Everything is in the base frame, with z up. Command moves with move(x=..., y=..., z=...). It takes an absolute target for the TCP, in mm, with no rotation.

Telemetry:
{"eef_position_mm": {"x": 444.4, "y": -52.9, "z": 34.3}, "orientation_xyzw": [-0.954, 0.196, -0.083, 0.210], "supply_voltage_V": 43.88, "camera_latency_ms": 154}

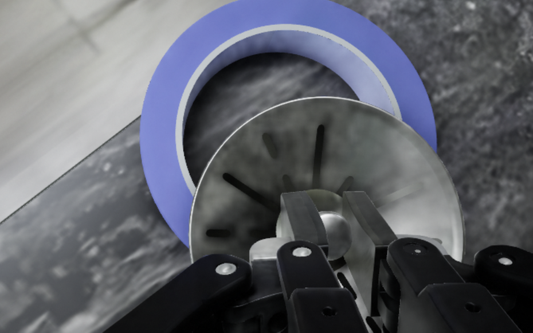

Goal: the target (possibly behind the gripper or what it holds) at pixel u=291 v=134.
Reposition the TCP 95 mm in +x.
move(x=539.4, y=-52.9, z=34.3)
